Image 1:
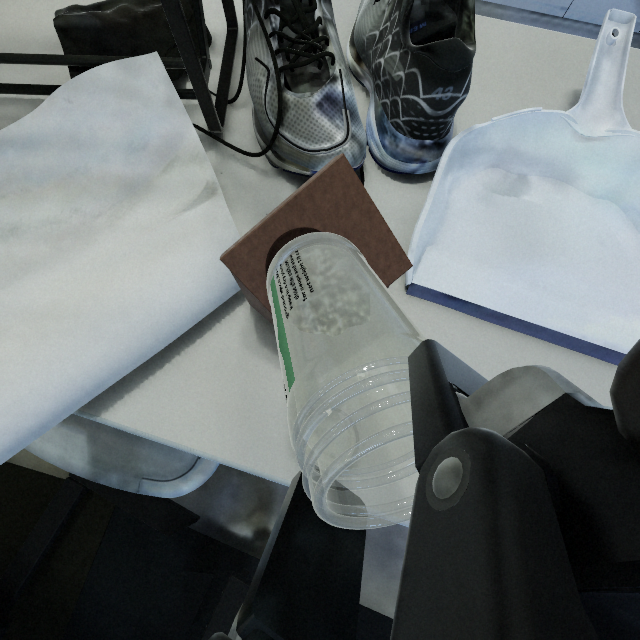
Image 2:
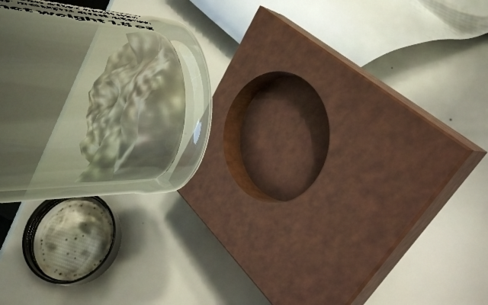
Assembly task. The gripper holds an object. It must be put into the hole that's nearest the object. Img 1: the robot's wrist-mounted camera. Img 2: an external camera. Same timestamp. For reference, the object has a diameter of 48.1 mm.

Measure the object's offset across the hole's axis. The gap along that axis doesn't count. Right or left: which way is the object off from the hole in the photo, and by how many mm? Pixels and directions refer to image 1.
Left, 4.2 mm
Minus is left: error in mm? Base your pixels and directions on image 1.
-4.2 mm
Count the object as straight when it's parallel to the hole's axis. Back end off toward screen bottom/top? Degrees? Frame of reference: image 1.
Toward screen bottom, 14°
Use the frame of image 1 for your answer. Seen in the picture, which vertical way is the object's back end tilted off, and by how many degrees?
Down, 14°
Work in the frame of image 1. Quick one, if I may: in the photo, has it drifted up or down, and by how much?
Up, 5.1 mm
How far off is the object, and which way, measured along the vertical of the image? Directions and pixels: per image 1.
5.1 mm toward the top
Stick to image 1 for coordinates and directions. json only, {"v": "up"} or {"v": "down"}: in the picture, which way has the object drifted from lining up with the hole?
{"v": "up"}
